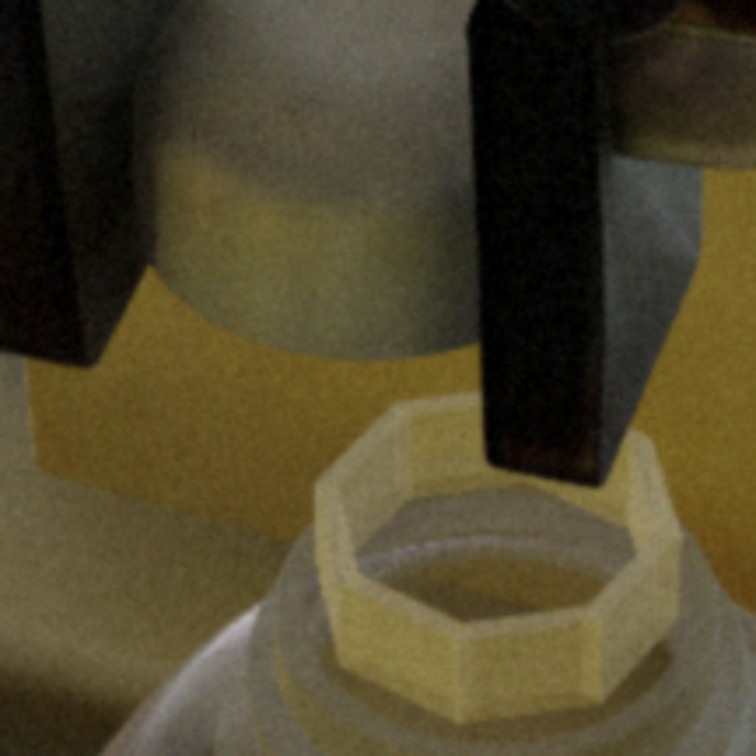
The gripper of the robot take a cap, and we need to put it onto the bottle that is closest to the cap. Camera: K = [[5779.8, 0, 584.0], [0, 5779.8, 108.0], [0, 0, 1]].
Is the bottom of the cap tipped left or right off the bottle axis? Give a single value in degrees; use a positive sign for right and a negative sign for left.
0

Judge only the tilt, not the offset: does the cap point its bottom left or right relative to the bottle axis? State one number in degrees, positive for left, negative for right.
0

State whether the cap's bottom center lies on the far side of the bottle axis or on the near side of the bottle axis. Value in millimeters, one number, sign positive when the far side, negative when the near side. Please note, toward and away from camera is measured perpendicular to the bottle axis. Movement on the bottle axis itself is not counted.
6.4

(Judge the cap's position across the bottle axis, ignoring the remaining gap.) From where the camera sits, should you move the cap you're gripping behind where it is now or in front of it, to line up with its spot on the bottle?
In front

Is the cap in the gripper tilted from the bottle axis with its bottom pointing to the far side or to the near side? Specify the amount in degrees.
0 degrees

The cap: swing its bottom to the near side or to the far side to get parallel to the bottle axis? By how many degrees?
0 degrees
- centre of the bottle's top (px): (496, 509)
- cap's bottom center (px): (369, 207)
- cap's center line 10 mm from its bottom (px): (367, 79)
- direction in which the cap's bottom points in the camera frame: [-0.01, 0.77, 0.64]
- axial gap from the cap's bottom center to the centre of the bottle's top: 19.2 mm
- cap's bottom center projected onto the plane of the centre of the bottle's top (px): (374, 439)
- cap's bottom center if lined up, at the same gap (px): (495, 276)
